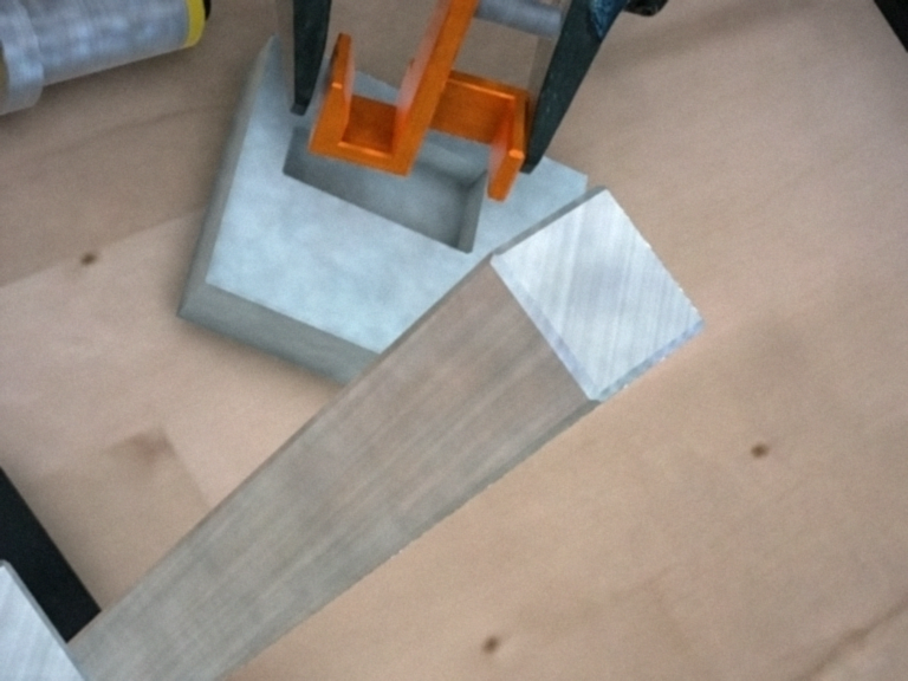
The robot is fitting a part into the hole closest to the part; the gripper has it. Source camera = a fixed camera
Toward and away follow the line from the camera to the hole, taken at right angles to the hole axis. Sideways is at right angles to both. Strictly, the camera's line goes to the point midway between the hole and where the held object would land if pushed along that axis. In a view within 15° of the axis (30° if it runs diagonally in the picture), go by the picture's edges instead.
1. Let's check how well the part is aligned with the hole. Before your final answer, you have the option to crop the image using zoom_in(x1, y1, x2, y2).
zoom_in(210, 0, 560, 350)
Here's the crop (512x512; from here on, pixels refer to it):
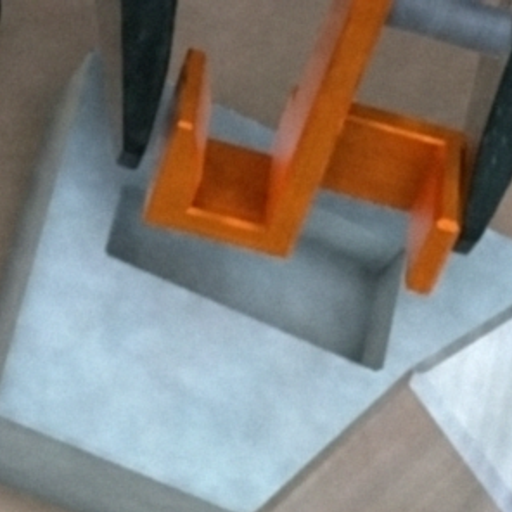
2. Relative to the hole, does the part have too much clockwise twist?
No.
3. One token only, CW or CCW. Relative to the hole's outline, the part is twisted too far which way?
CCW
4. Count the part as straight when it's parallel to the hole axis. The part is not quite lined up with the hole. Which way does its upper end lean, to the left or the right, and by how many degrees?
To the left, 15°
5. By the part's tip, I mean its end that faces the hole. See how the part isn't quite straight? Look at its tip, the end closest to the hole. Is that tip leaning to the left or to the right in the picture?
Right
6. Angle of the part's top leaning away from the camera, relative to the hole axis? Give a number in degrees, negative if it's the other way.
+6
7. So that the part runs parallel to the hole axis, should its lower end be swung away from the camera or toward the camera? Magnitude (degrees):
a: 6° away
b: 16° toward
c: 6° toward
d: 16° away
a
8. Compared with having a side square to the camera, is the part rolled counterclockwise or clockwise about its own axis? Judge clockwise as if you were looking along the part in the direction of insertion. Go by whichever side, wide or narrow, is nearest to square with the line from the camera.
Counterclockwise
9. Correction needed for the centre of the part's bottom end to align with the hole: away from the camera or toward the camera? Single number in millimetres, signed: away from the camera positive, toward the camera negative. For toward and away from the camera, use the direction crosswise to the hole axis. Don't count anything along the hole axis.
0
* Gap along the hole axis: 13 mm
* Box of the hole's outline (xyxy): [109, 154, 406, 368]
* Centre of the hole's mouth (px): [260, 250]
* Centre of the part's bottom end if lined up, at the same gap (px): [291, 215]
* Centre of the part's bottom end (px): [292, 213]
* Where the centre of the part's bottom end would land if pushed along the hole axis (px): [260, 247]
